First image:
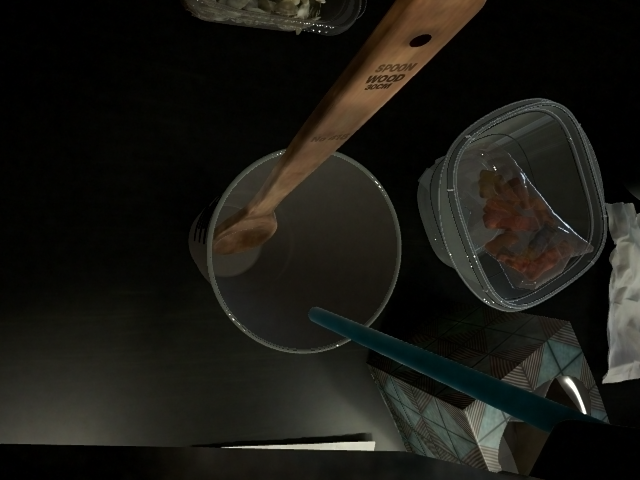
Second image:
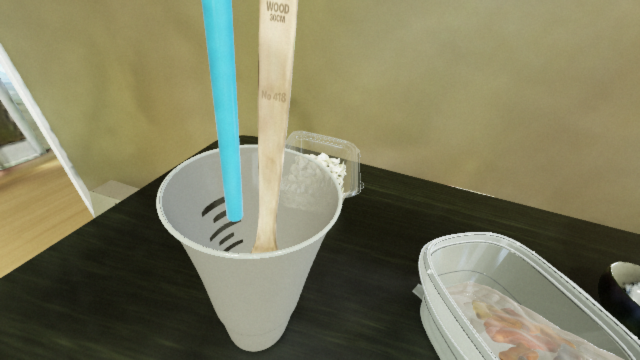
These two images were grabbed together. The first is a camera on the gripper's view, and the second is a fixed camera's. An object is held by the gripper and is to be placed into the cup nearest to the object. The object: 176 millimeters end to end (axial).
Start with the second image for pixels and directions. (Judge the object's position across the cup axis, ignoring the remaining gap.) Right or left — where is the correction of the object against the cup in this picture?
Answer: Right
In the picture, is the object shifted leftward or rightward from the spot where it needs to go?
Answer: It's shifted leftward.
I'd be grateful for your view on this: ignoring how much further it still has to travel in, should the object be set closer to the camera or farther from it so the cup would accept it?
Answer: farther
